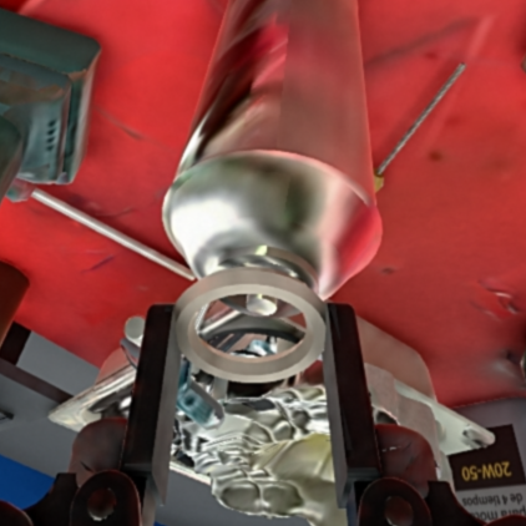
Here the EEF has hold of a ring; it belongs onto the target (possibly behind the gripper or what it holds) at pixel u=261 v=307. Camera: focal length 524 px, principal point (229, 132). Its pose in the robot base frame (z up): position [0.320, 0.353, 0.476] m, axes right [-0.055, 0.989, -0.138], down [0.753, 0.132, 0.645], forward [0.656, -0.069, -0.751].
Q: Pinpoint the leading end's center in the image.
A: (250, 319)
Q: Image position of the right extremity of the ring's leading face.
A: (327, 324)
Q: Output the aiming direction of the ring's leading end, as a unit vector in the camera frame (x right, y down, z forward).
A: [0.05, -0.52, 0.85]
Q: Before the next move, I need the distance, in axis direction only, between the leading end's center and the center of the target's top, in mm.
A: 3.6 mm
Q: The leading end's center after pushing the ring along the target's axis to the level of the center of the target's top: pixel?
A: (252, 306)
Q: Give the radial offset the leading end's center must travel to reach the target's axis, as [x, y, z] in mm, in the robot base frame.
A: [-0.5, 2.4, 0.0]
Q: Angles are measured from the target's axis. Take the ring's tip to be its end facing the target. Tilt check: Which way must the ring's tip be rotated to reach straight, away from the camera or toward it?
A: The tip must be rotated 9° toward the camera.
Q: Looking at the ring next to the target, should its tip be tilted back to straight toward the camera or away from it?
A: Its tip should be tilted back toward the camera.
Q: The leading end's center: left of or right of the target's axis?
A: left
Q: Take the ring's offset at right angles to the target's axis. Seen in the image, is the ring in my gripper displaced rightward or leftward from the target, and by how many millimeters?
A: Leftward, 2.4 mm
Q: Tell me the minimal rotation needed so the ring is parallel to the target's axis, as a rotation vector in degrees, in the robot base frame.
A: [5, 9, 0]
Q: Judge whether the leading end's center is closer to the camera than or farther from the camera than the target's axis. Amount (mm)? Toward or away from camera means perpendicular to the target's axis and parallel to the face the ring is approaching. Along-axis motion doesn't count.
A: farther, 0.5 mm
